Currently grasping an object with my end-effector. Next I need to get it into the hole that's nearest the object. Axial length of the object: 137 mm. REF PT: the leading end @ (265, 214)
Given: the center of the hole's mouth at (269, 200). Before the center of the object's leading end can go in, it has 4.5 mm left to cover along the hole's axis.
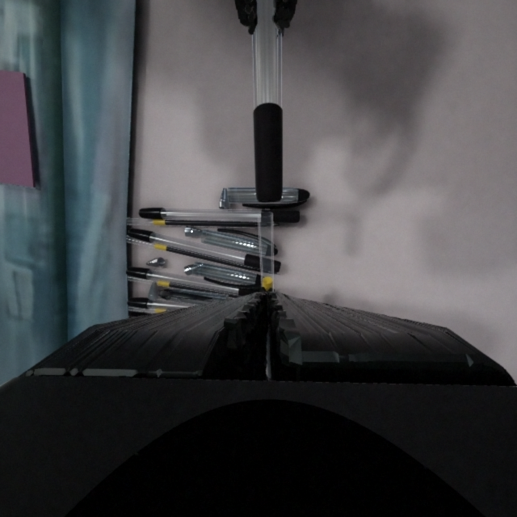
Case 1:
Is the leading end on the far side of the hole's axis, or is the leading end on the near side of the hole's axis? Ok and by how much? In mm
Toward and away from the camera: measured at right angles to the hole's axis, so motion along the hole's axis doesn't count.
Unclear from this view: somewhere between 13.0 mm to the near side and 14.0 mm to the far side. I'd look again from closer, or from another side.
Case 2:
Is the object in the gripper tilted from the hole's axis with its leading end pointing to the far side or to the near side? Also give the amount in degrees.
20.0° to the near side
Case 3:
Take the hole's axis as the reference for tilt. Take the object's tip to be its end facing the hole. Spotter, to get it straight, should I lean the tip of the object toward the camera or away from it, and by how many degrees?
Away from the camera, 20.0°
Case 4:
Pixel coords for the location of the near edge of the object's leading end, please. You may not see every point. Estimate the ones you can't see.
(265, 216)
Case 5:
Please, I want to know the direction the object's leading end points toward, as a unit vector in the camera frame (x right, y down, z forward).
[-0.05, -0.83, -0.55]
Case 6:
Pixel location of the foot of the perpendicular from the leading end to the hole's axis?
(269, 213)
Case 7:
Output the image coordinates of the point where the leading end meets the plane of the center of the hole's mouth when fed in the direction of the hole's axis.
(264, 201)
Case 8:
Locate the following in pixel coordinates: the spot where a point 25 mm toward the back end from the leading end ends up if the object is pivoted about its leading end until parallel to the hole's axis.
(267, 279)
